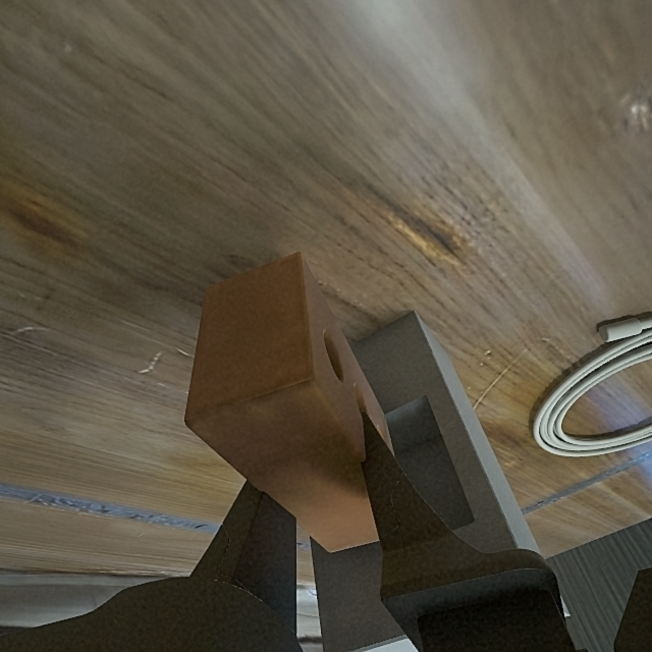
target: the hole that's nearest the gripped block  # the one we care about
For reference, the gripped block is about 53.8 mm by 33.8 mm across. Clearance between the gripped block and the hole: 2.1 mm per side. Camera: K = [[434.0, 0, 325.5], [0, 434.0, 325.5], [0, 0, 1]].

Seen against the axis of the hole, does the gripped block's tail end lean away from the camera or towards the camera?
towards
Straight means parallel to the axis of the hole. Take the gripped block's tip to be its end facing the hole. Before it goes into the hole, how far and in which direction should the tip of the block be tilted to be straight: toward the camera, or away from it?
6° toward the camera
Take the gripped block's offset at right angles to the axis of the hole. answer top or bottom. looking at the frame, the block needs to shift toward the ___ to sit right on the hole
top
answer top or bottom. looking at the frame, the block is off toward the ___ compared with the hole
bottom
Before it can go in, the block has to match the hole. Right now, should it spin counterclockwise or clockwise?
counterclockwise
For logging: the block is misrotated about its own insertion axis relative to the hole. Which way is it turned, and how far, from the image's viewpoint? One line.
clockwise 2 degrees
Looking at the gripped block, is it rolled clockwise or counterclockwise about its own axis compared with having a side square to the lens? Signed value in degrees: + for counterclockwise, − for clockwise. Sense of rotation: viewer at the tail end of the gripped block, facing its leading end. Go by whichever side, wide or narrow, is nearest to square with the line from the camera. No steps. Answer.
-24
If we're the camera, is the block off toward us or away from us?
away from us
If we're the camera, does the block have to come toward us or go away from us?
toward us
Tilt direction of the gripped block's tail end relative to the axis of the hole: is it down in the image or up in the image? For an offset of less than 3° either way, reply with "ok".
up
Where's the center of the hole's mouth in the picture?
[407, 468]
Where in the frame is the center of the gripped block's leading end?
[359, 478]
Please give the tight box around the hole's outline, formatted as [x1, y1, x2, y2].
[356, 394, 475, 555]
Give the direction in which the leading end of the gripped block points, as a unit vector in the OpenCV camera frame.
[0.36, 0.66, 0.66]
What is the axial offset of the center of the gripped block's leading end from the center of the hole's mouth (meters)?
0.0088 m
